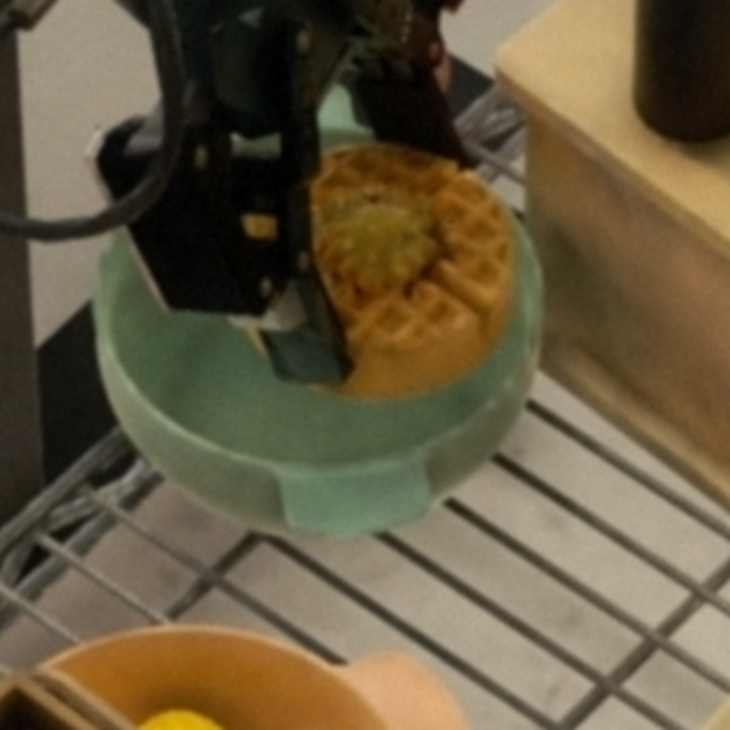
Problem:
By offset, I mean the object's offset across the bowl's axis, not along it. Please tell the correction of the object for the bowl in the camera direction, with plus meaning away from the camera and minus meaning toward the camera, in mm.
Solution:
+1.9 mm
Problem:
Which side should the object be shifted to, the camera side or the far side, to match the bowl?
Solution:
The far side, 1.9 mm.
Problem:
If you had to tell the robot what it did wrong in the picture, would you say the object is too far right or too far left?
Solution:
I'd say it's too far right.
